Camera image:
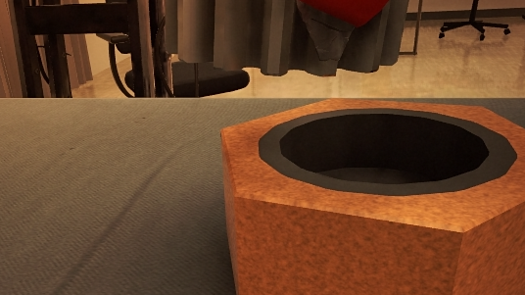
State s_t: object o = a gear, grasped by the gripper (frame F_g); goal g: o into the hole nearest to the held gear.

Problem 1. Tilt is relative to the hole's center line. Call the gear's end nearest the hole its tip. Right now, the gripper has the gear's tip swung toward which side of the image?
Left
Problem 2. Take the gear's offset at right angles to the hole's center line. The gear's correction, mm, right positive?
21 mm
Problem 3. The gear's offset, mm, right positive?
-21 mm
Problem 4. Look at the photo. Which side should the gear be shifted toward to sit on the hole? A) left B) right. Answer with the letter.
B
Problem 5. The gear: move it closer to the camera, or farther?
Farther
